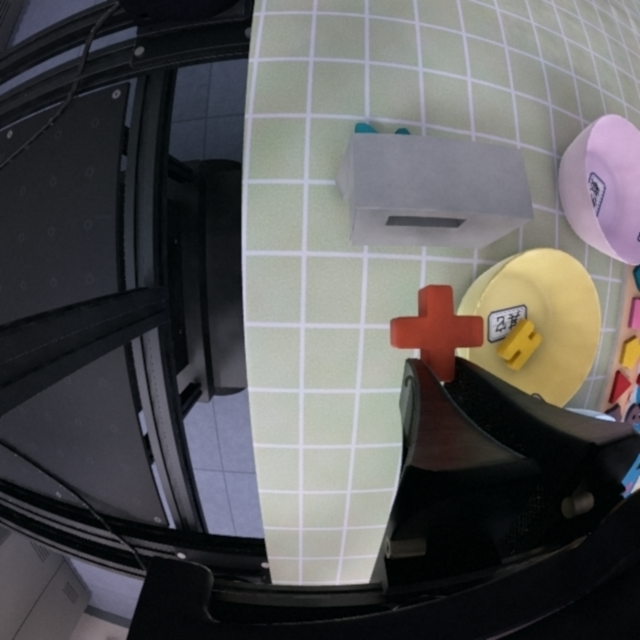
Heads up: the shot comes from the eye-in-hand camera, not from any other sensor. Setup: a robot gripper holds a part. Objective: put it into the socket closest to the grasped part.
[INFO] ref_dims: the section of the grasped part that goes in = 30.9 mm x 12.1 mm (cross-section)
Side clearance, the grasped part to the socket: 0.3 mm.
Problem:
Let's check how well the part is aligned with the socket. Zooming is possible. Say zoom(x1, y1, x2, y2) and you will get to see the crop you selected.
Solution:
zoom(350, 160, 600, 410)
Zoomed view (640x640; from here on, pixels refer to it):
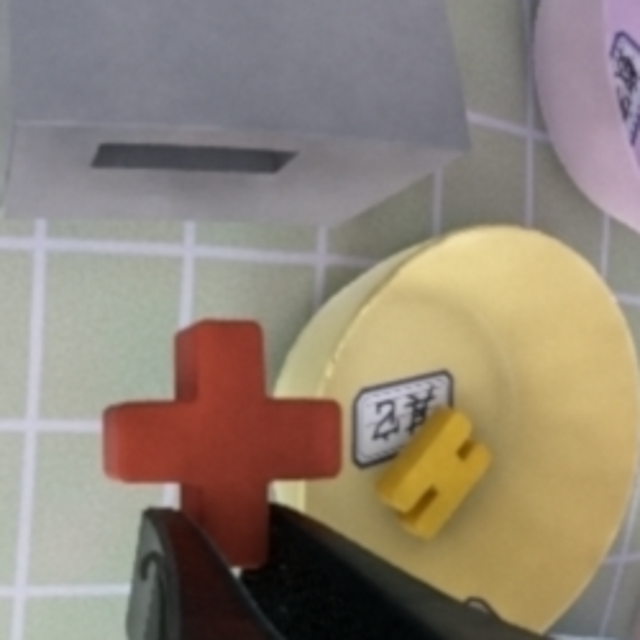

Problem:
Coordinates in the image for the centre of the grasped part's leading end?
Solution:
x=216, y=323

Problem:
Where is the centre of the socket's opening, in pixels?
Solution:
x=194, y=158

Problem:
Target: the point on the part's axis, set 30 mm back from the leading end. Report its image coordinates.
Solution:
x=222, y=540

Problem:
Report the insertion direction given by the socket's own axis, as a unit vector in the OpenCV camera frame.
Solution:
[-0.01, -1.00, 0.02]

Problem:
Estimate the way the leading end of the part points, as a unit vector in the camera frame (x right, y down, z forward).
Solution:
[-0.02, -1.00, 0.04]

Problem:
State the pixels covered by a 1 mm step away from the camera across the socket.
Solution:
1.9

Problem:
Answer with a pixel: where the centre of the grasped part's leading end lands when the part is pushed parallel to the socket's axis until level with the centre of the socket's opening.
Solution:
x=204, y=138

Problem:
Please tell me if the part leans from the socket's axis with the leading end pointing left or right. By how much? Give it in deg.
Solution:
left, 1°

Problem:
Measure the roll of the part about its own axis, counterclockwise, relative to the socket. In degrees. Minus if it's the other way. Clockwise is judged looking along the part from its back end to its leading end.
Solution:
-2

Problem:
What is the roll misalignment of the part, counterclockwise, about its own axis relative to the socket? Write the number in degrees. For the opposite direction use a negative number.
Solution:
-2

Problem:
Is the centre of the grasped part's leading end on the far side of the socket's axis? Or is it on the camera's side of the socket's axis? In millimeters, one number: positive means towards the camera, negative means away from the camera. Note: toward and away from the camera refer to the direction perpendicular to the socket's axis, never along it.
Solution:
10

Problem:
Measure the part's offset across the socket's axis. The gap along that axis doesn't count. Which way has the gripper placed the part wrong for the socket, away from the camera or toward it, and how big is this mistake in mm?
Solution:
Toward the camera, 10 mm.

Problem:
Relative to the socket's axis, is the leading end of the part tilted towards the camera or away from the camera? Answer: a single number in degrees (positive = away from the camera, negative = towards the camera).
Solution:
1

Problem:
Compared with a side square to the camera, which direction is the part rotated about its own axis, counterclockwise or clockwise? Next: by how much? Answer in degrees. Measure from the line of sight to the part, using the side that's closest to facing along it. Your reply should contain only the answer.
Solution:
clockwise, 19°
